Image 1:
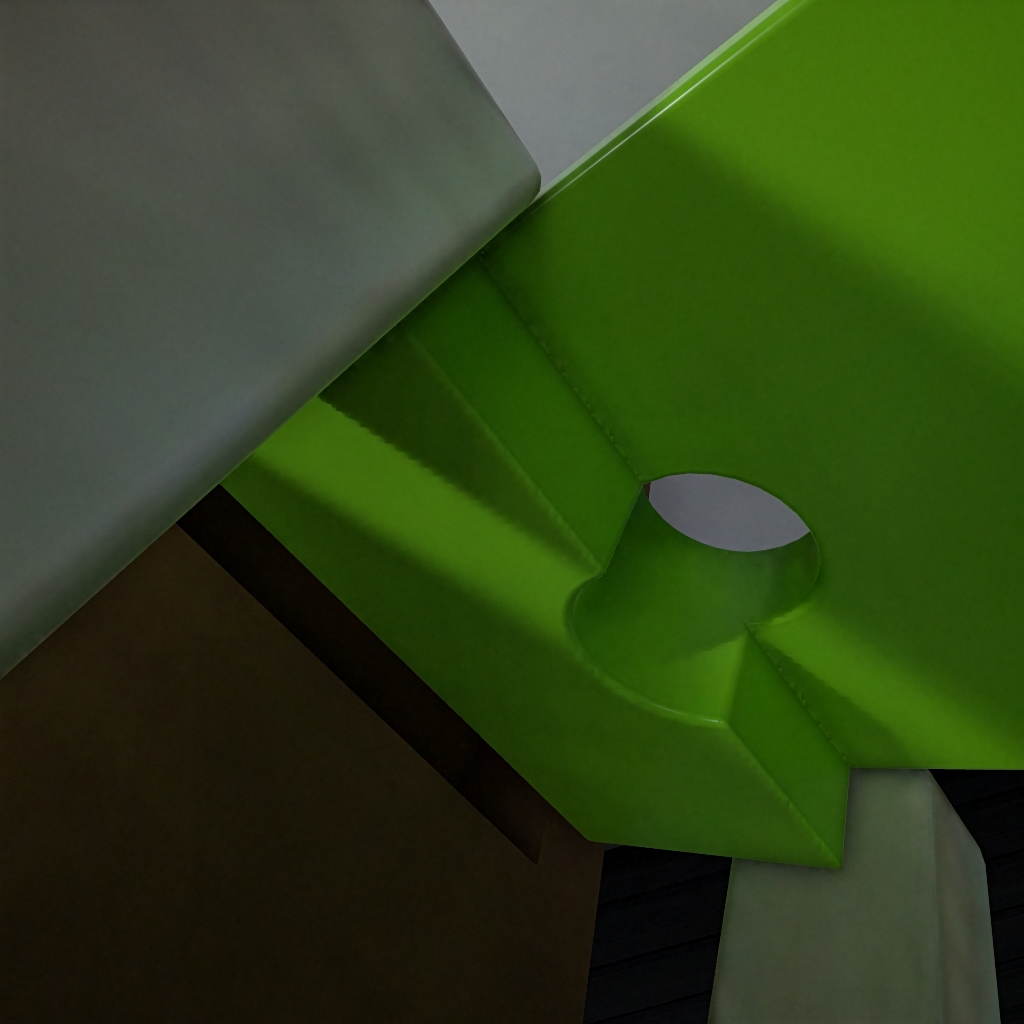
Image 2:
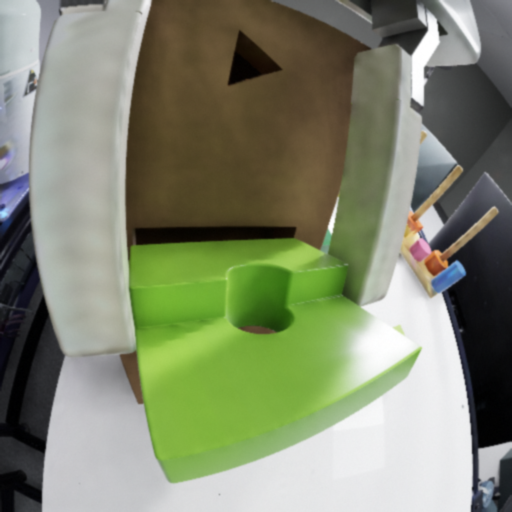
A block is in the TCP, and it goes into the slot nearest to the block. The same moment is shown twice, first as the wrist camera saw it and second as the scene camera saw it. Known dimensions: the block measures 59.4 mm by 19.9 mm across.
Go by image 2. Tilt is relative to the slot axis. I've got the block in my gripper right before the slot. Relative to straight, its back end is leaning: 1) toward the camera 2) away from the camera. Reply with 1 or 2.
1
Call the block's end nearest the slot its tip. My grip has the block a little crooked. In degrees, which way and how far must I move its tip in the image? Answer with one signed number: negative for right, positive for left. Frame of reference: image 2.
-8.0°
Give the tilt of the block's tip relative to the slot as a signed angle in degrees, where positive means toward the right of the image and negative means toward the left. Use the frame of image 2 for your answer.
-8.0°
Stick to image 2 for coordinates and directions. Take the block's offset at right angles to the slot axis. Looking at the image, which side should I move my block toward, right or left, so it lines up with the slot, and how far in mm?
Right, 2 mm
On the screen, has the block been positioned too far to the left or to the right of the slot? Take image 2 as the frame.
It has been positioned too far to the left.
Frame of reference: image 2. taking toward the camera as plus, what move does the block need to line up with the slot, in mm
+1 mm
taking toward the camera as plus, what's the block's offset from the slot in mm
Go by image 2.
-1 mm
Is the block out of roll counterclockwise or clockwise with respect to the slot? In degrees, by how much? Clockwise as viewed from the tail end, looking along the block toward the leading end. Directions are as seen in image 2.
Clockwise, 0.1°
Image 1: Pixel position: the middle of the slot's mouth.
(408, 630)
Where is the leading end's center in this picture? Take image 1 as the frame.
(467, 612)
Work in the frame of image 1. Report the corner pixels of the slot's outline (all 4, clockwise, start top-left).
(135, 484), (268, 375), (567, 716), (537, 866)
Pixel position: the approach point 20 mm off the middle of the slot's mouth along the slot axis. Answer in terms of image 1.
(550, 577)
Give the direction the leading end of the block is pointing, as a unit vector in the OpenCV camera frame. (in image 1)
[-0.69, 0.25, 0.68]
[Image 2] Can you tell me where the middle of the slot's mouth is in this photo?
(218, 253)
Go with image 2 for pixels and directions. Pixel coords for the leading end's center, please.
(219, 268)
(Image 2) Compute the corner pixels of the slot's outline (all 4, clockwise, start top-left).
(132, 228), (296, 226), (284, 271), (136, 282)
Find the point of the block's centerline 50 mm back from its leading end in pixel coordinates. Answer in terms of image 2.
(306, 364)
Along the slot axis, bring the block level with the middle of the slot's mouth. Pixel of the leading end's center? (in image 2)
(214, 256)
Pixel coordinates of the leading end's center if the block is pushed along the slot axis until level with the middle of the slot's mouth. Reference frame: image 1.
(419, 630)
